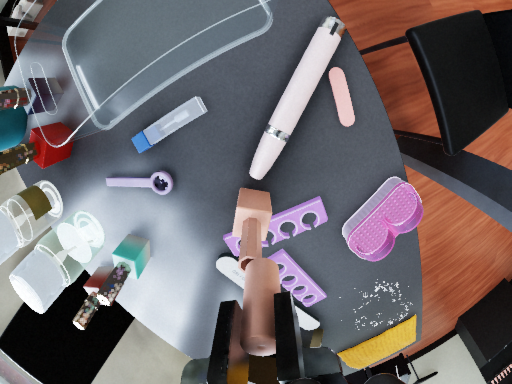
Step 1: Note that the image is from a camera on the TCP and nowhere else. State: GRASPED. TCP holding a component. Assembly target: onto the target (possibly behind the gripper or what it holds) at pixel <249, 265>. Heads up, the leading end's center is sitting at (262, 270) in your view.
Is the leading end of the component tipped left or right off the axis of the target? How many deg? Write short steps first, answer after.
Leading end at (262, 270)
30 mm back along its center line: (262, 314)
If it were straight, that would be at (263, 315)
The difference has a component of 1.5 px left
At about 2.31 px/mm, that's 1.5 / 2.31 = 0.6 mm
Its back end leans asin(0.6 / 30) = 1° that way, so its leading end points right
Final answer: 1 deg right
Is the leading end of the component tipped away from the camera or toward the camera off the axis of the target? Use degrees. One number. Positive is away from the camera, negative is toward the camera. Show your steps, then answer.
Leading end at (262, 270)
30 mm back along its center line: (262, 314)
If it were straight, that would be at (263, 315)
The difference has a component of 1.0 px toward the camera
At about 1.3 px/mm, that's 1.0 / 1.3 = 0.8 mm
Its back end leans asin(0.8 / 30) = 2° that way, so its leading end points away from the camera
Final answer: 2
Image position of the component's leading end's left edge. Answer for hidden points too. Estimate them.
(245, 270)
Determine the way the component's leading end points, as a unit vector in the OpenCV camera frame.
[0.02, -0.36, 0.93]
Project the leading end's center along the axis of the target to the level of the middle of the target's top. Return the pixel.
(262, 265)
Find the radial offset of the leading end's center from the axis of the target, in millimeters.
6.7
